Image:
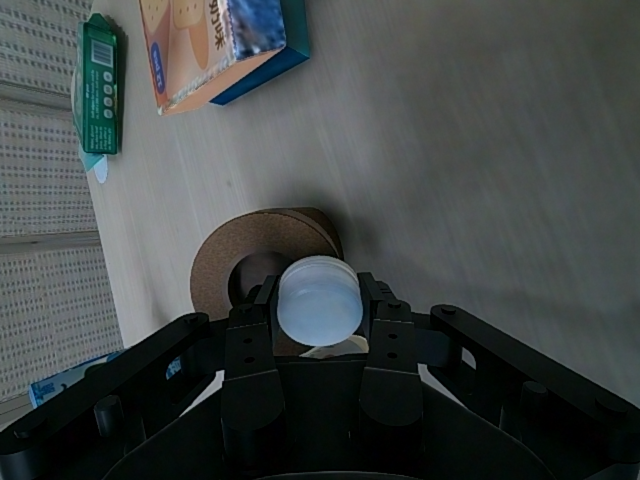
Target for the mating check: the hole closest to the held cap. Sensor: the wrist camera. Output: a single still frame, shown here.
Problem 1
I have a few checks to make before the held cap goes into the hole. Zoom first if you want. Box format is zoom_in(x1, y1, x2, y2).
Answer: zoom_in(140, 140, 460, 460)
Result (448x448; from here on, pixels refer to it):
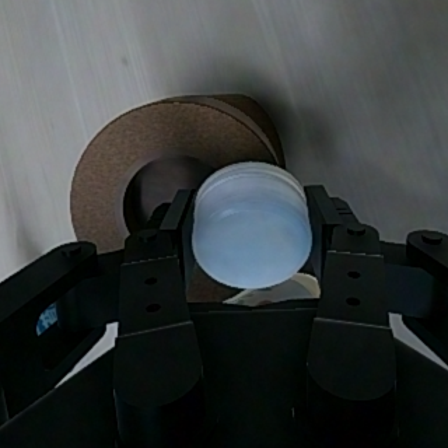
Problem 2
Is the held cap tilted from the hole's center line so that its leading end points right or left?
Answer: Left
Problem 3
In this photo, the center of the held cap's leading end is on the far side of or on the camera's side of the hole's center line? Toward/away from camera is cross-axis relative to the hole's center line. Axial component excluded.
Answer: Camera's side
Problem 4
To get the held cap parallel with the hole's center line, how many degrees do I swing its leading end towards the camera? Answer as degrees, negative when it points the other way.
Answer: -19
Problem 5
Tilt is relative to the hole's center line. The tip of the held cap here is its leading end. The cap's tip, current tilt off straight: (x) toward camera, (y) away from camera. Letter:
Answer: x
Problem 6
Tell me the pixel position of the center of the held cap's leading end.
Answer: [250, 209]
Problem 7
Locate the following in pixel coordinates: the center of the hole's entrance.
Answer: [178, 209]
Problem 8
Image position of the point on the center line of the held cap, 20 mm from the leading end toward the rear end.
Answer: [252, 247]
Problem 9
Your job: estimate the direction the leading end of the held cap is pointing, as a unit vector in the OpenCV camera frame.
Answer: [-0.03, -0.48, 0.88]
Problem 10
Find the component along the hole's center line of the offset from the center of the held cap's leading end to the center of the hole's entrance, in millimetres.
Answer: 8.4 mm
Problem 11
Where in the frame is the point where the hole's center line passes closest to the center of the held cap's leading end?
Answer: [175, 217]
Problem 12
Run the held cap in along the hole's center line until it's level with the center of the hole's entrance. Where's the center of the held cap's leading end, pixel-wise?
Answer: [250, 202]
